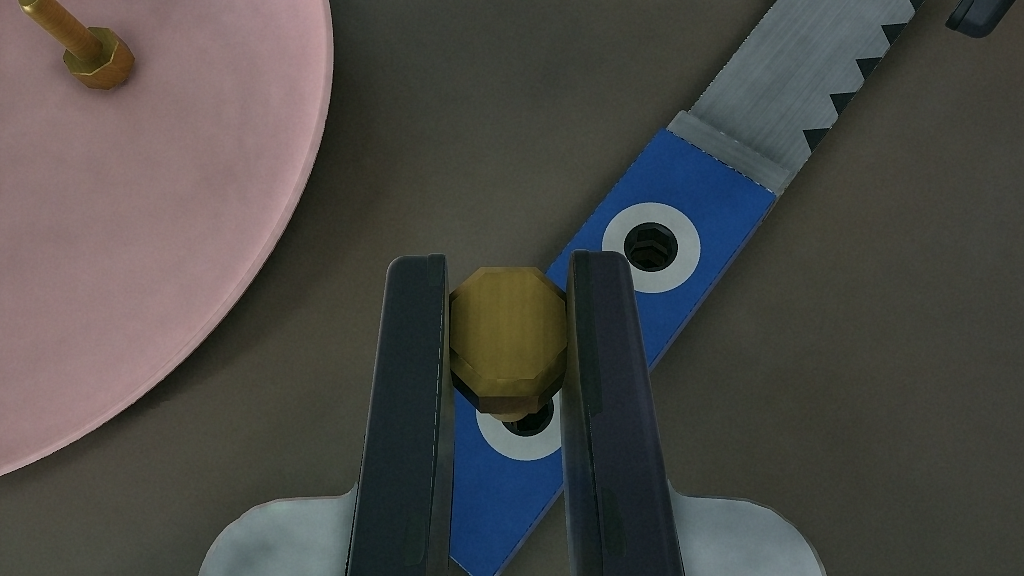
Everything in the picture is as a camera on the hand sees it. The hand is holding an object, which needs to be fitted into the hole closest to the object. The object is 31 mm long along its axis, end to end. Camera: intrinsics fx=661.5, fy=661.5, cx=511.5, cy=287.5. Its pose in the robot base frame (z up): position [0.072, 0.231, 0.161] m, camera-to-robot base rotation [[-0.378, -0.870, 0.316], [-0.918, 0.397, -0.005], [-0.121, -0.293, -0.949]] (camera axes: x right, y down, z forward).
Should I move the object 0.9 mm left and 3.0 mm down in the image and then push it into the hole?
Not yet. That move goes the wrong way. Swing the object's rear end 7° left and 8° down in the image, pivoting on its lower end. Move the object 0.9 mm left and 3.0 mm up in the image. Then slide it straight in.
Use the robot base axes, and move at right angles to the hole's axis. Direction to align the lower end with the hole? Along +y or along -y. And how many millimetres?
-y, 0.3 mm
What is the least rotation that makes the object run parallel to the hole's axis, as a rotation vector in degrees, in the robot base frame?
[-10, -5, 0]
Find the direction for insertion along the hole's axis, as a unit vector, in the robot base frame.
[0.00, 0.00, -1.00]
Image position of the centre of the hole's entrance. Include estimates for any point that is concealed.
(525, 407)
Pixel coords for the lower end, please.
(508, 399)
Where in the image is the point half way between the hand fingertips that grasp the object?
(507, 306)
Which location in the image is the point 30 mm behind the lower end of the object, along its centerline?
(508, 326)
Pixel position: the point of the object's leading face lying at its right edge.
(532, 400)
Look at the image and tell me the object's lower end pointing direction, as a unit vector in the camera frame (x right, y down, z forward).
[0.00, 0.43, 0.90]
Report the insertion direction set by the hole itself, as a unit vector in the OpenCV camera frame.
[0.12, 0.29, 0.95]
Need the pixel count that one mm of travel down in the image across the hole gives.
4.9
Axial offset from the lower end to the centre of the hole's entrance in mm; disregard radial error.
Unclear when looking along the axis: about 30 to 45 mm. A look from the side would settle it.
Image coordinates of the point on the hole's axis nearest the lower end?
(503, 380)
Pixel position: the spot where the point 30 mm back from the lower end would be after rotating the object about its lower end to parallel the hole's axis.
(475, 364)
